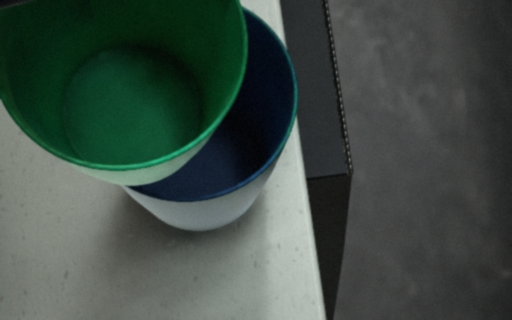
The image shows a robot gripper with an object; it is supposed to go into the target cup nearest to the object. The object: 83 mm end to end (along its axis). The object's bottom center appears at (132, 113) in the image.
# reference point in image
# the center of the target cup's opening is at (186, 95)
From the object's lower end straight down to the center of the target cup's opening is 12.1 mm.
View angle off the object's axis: 15.0°
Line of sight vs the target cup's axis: 20.8°
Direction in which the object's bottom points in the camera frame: [-0.01, 0.23, 0.97]
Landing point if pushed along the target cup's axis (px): (135, 125)
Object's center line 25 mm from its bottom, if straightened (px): (125, 88)
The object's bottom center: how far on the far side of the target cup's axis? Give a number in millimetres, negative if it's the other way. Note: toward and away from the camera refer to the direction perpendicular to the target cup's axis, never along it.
-7.3
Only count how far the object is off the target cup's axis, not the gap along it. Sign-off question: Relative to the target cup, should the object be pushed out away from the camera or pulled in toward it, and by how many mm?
Out away from the camera, 7.3 mm
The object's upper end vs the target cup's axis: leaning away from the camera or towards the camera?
Towards
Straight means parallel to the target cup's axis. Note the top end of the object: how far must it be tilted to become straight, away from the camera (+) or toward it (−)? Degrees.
5.6°
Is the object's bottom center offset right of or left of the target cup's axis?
Left
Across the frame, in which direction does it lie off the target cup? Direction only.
left
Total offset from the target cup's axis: 21.2 mm
